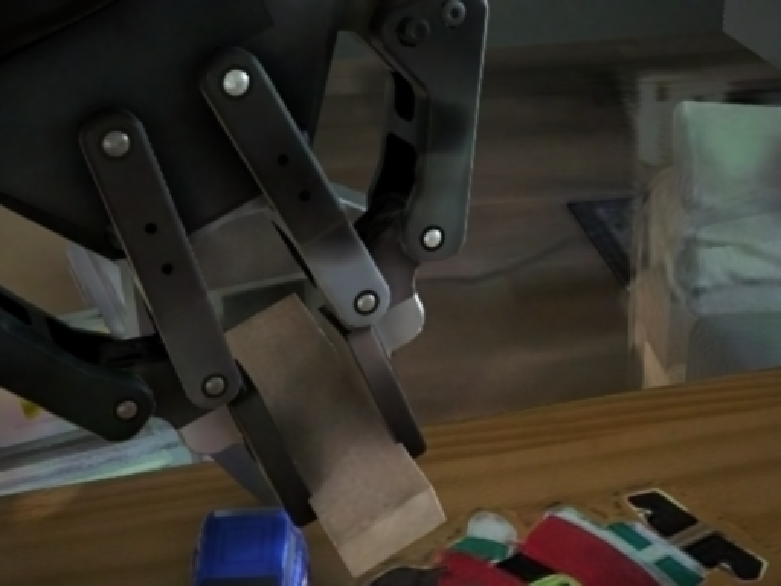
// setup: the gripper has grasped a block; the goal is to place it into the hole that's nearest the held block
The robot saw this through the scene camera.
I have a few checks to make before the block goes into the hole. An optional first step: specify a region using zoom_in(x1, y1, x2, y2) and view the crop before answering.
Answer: zoom_in(60, 156, 490, 586)
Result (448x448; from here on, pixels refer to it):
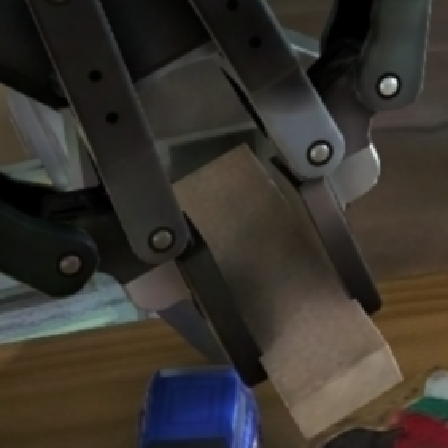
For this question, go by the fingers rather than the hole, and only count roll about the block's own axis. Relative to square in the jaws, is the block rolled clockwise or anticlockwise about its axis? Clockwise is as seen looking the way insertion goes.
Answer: anticlockwise
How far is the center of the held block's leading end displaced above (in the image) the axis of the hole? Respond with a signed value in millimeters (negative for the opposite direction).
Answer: -1
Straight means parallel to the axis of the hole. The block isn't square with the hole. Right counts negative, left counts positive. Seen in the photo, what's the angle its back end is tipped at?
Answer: -5°
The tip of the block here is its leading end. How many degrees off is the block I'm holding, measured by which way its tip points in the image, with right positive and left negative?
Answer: -5°
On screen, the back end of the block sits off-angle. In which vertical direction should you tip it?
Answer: Up
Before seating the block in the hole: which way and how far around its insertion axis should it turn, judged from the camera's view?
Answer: clockwise 21°
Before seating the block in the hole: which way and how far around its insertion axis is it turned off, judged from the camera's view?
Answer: counterclockwise 21°
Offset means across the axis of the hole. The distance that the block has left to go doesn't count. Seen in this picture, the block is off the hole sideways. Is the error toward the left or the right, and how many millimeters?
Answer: Toward the left, 6 mm
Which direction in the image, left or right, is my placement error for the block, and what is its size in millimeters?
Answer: Left, 6 mm
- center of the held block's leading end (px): [211, 183]
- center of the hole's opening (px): [222, 164]
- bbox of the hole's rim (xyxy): [168, 124, 273, 204]
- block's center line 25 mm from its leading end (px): [251, 245]
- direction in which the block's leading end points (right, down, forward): [-0.46, -0.57, 0.68]
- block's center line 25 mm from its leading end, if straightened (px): [242, 227]
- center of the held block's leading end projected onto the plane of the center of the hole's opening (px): [201, 170]
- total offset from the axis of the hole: 6 mm
